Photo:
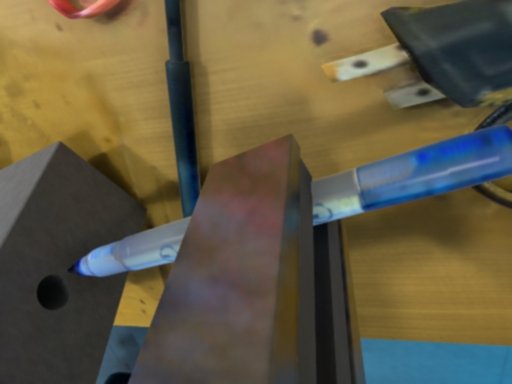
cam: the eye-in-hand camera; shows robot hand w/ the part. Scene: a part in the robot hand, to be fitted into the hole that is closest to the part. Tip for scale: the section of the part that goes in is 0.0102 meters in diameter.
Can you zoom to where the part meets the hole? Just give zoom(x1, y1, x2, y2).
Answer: zoom(0, 210, 150, 360)
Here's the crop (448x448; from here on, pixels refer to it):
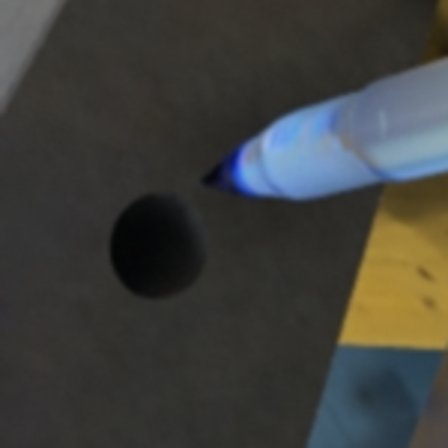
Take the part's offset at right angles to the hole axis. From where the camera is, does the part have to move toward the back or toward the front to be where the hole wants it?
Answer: front
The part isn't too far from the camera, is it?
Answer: Yes, it is.
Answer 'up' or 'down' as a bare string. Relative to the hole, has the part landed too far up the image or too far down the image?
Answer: up
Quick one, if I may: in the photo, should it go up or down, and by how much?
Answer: Down, 5.3 mm
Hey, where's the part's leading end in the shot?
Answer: (202, 183)
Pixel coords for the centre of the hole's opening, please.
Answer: (161, 244)
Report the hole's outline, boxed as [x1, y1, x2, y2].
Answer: [109, 191, 209, 299]
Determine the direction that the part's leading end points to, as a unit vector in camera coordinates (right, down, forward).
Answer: [-0.87, 0.27, 0.42]
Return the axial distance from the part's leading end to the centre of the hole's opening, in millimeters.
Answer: 3.9
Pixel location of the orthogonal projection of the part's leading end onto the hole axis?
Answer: (185, 239)
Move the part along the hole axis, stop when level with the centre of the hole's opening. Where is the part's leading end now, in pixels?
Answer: (178, 189)
